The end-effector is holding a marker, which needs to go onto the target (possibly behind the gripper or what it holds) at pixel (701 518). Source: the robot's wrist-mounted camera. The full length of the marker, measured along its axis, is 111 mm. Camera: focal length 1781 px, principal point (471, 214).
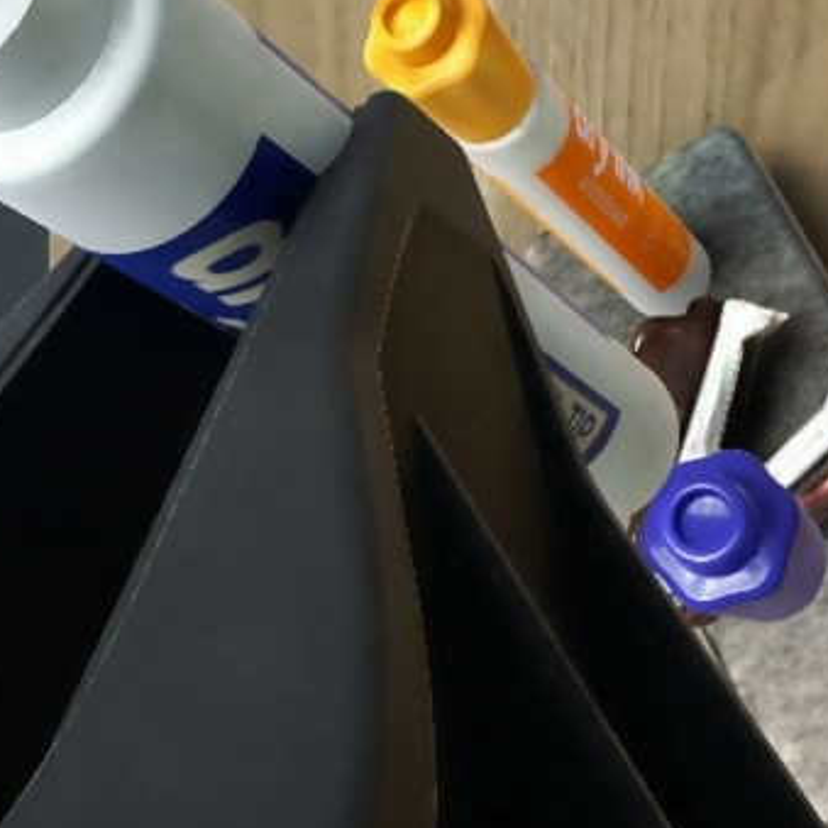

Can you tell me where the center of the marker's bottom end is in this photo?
(596, 439)
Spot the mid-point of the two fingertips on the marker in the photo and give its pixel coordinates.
(283, 165)
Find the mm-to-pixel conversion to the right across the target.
8.5
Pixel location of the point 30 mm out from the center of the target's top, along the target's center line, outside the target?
(614, 463)
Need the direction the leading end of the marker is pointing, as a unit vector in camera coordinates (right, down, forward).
[0.41, 0.36, 0.84]
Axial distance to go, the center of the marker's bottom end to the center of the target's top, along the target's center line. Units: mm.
32 mm
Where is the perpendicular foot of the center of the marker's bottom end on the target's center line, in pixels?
(607, 458)
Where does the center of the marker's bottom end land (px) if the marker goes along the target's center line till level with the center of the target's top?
(690, 501)
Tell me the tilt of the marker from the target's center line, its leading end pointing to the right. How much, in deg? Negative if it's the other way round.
0.6
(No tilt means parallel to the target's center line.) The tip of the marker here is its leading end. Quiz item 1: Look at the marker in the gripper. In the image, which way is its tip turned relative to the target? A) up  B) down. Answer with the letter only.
B
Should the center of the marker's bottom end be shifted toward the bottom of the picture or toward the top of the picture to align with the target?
down
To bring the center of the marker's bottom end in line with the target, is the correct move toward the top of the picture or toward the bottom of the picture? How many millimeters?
down, 2 mm
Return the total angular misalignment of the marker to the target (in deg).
1.7°
